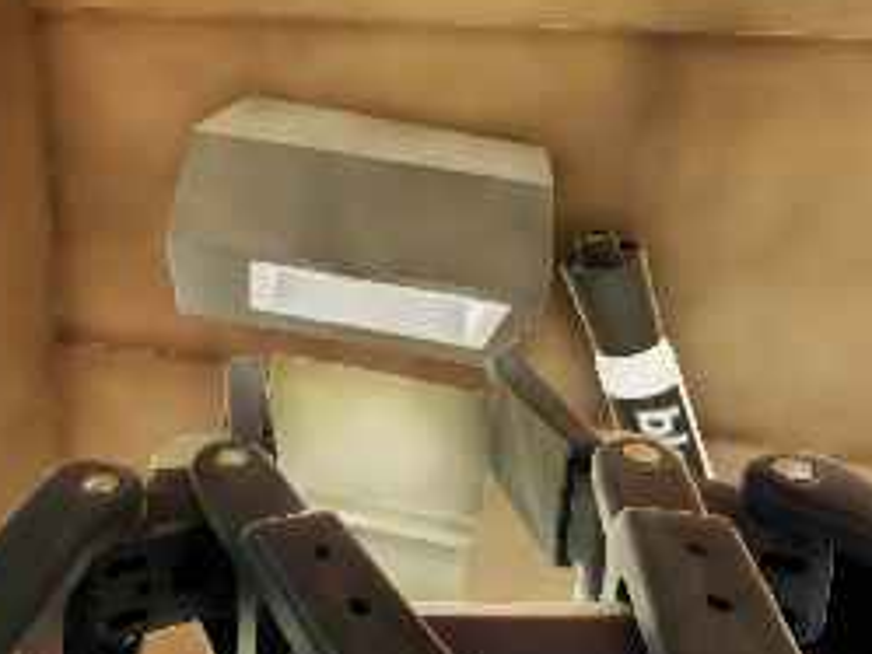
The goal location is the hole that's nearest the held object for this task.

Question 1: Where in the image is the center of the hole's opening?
x=371, y=306

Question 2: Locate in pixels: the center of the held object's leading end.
x=377, y=386

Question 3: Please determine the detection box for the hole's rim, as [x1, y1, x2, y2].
[268, 268, 487, 342]

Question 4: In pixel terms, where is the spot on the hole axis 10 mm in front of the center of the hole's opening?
x=365, y=350

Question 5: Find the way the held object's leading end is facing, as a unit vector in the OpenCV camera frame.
[0.21, -0.86, 0.46]

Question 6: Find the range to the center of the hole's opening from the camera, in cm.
18.8 cm

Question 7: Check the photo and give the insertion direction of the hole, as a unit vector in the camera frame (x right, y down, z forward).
[0.19, -0.87, 0.45]

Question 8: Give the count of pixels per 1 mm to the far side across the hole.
1.9

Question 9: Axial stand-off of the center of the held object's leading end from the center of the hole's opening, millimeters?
18.2 mm

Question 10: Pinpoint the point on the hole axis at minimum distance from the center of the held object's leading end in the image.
x=360, y=387

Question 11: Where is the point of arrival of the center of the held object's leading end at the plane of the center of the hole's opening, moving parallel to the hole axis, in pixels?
x=387, y=304

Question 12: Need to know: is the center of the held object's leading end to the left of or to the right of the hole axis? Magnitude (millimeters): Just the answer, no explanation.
Right, 3.3 mm

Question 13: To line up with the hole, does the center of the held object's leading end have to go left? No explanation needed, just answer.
Yes

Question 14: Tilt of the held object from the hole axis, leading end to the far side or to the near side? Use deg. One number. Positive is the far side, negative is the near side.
1

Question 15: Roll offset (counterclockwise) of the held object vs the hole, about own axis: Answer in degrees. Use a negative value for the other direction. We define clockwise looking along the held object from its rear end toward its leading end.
0

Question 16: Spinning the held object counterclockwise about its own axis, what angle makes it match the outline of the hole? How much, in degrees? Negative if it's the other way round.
0

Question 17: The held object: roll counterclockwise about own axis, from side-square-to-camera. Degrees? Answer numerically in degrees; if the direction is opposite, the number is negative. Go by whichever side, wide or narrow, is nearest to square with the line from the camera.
-5
